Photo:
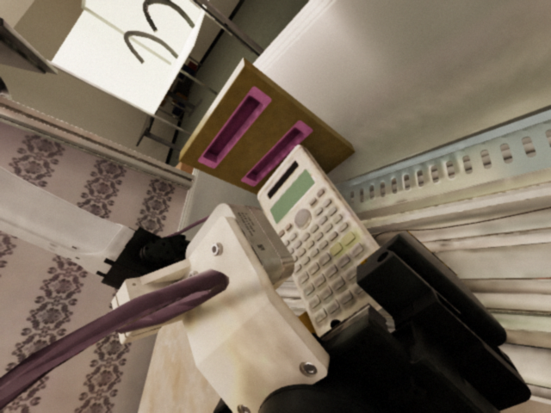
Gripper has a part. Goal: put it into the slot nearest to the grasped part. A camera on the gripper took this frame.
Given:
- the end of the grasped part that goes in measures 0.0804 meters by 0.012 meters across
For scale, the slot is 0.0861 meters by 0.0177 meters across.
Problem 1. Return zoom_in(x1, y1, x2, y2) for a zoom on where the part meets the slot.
zoom_in(140, 40, 430, 330)
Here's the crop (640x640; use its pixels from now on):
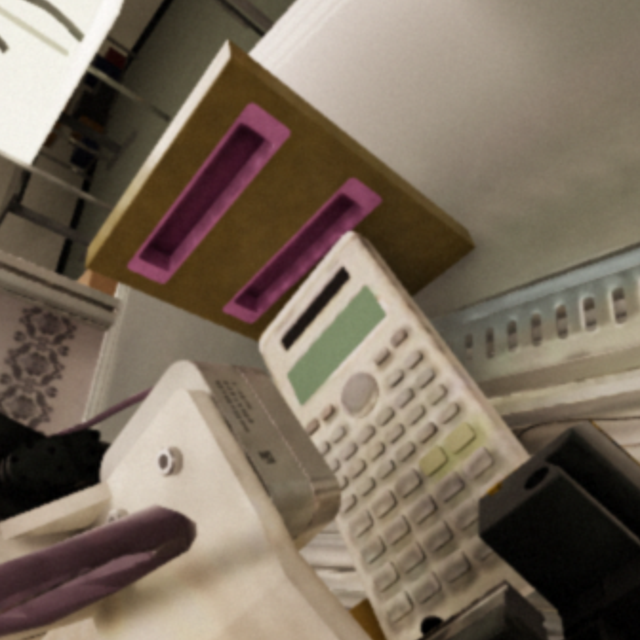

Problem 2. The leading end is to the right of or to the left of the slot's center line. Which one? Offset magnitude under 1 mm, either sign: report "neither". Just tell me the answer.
right

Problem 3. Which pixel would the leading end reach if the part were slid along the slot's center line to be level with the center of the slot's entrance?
(305, 277)

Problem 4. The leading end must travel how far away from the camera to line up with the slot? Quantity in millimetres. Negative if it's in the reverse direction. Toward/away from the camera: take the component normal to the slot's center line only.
-13.9

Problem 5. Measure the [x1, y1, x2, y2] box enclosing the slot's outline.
[232, 191, 367, 314]

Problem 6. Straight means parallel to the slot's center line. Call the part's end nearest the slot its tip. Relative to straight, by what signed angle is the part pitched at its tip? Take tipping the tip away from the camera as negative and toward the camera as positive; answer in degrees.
-5°

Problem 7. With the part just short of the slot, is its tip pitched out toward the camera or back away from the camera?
Back away from the camera

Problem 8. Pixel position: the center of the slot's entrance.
(295, 259)

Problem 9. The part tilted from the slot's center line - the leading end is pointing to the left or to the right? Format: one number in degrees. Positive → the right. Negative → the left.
-13

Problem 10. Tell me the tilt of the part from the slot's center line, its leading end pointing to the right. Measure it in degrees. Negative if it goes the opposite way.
-13

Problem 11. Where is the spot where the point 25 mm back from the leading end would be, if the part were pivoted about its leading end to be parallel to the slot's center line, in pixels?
(314, 326)

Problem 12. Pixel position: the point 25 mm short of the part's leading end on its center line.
(324, 320)

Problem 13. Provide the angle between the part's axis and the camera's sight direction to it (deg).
43

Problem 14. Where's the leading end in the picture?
(307, 290)
